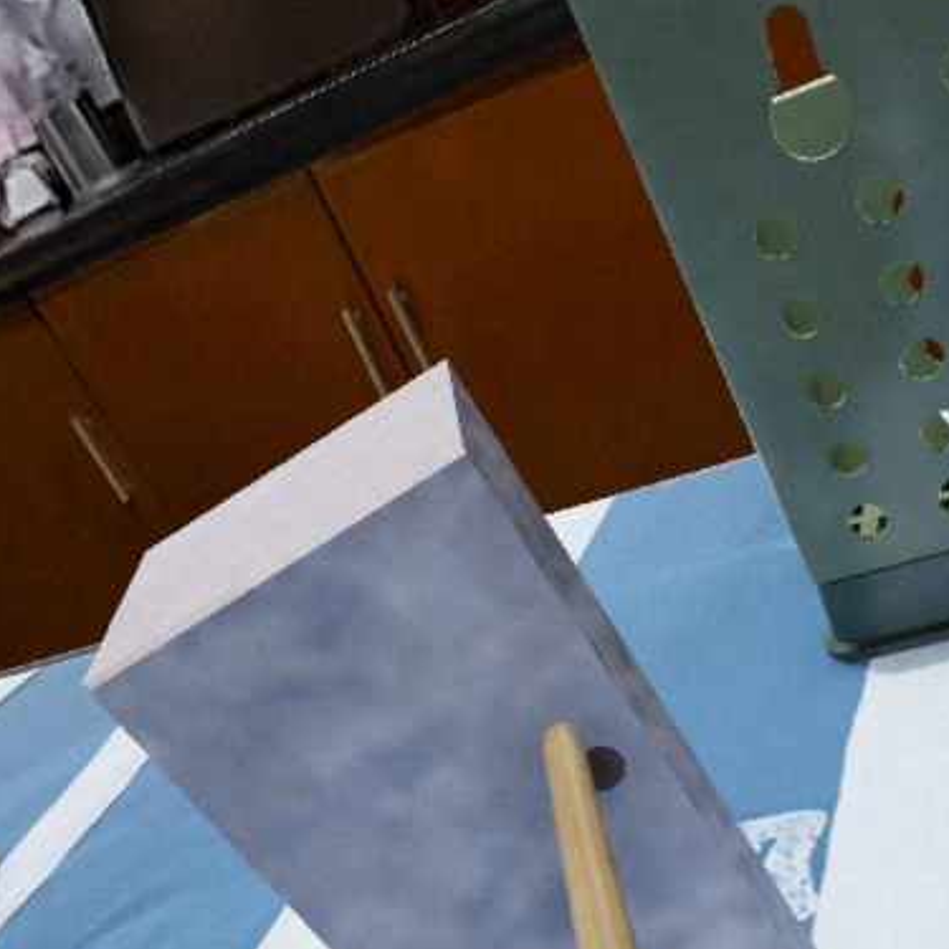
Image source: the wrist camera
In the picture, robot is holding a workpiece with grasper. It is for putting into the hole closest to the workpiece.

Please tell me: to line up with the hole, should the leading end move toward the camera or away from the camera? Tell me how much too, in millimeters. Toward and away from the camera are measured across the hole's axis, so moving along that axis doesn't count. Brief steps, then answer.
Leading end at [560, 734], hole at [600, 769]
Gap along the axis ≈ 2.8 mm
Pushed straight in, it lands at [557, 721]
Its miss has a component of 57.3 px toward the camera
Scale that way ≈ 9.11 px/mm
Offset = 57.3 / 9.11 = 6.3 mm
So: away, 6.3 mm
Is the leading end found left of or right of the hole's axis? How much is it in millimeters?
left, 2.9 mm
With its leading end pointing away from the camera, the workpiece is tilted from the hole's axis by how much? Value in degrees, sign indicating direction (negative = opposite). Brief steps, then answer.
If it were straight, the workpiece would be seen about 27° from end-on
It's seen about 30° from end-on
Its back end leans 30 - 27 = 3° away from the camera, so its leading end points toward the camera
So: -3
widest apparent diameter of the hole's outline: 51 px
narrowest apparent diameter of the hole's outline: 45 px
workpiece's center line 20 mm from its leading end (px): [586, 852]
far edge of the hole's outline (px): [606, 791]
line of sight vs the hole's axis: 29°
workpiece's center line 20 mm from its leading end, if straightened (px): [586, 841]
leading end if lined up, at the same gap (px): [604, 782]
